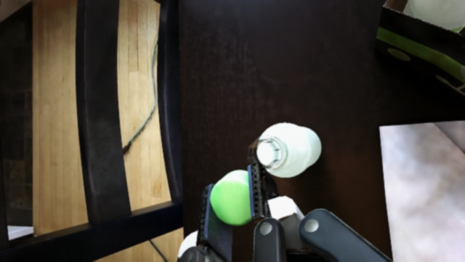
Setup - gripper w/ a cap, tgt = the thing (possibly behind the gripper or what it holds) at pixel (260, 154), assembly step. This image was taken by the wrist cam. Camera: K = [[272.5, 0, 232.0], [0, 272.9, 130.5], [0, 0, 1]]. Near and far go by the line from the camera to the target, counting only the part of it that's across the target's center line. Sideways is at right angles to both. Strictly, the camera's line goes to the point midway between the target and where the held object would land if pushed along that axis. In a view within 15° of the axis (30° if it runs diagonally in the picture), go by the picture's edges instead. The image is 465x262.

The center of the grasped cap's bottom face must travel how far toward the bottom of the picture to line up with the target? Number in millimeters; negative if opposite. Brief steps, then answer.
Leading end at [241, 191], target at [260, 154]
Gap along the axis ≈ 30.0 mm
Pushed straight on, it lands at [258, 183]
Its miss has a component of 26.6 px toward the bottom of the picture
Scale that way ≈ 1.53 px/mm
Offset = 26.6 / 1.53 = 17.4 mm
So: -17.4

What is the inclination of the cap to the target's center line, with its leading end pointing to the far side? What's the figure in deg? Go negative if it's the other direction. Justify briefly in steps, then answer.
Leading end at [241, 191]
10 mm back along its center line: [236, 197]
If it were straight, that would be at [234, 195]
The difference has a component of 1.1 px to the near side
At about 1.72 px/mm, that's 1.1 / 1.72 = 0.6 mm
Its tail end leans asin(0.6 / 10) = 3° that way, so its leading end points to the far side
So: 3

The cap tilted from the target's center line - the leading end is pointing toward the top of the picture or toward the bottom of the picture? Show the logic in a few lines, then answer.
Leading end at [241, 191]
10 mm back along its center line: [236, 197]
If it were straight, that would be at [234, 195]
The difference has a component of 2.8 px toward the bottom of the picture
At about 1.94 px/mm, that's 2.8 / 1.94 = 1.4 mm
Its tail end leans asin(1.4 / 10) = 8° that way, so its leading end points toward the top of the picture
So: Up

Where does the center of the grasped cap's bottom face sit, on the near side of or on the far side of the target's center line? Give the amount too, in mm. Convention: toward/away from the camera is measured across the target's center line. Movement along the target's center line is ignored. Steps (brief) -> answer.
Leading end at [241, 191], target at [260, 154]
Gap along the axis ≈ 30.0 mm
Pushed straight on, it lands at [258, 183]
Its miss has a component of 12.2 px to the far side
Scale that way ≈ 1.43 px/mm
Offset = 12.2 / 1.43 = 8.5 mm
So: 8.5 mm to the far side

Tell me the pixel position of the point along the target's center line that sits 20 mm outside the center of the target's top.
[250, 156]

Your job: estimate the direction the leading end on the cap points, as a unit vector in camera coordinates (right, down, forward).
[0.29, -0.09, 0.95]
